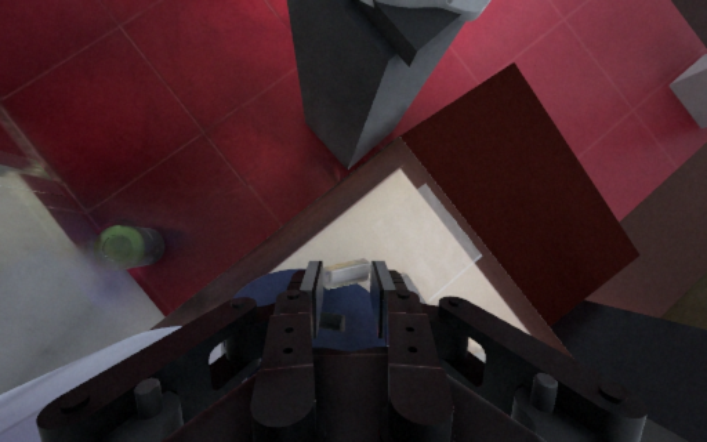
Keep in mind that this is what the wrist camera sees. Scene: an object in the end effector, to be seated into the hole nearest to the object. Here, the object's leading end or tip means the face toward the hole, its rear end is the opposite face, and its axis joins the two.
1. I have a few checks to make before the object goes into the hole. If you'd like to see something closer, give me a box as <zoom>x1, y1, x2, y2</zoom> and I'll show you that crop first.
<zoom>210, 190, 390, 370</zoom>
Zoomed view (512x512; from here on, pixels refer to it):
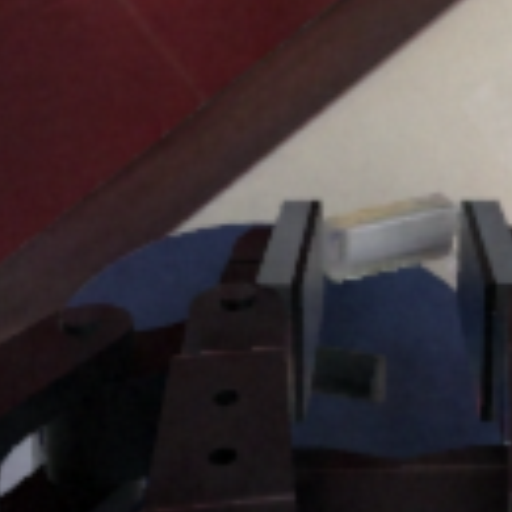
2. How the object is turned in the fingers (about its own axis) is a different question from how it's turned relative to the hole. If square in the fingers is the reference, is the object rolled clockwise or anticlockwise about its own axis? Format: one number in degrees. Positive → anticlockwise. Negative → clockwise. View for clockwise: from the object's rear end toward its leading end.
26.5
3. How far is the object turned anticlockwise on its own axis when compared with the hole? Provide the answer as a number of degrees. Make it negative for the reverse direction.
27.5
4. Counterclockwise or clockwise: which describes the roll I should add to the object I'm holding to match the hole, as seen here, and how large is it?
Clockwise, 27.5°.
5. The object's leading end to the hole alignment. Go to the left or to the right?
left
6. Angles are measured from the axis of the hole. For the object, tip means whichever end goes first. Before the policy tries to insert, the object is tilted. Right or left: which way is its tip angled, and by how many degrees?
Right, 10.0 degrees
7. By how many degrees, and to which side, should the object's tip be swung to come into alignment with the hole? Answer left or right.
10.0 degrees, left
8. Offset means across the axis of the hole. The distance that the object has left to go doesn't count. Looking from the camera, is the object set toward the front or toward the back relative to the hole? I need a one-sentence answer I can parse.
It is set toward the back.
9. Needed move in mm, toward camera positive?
12.1 mm
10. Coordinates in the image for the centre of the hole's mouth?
[293, 364]
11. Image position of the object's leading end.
[387, 264]
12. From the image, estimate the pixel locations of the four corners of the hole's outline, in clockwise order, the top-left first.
[214, 330], [377, 356], [375, 400], [202, 373]
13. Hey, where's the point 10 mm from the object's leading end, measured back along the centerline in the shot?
[389, 217]
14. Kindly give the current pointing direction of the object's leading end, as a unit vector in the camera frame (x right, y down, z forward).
[-0.04, 0.93, 0.35]
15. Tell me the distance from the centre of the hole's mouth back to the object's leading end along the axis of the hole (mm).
17.3
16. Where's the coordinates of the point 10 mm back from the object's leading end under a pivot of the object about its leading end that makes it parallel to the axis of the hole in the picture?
[398, 221]
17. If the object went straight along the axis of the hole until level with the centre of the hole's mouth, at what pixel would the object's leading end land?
[370, 334]
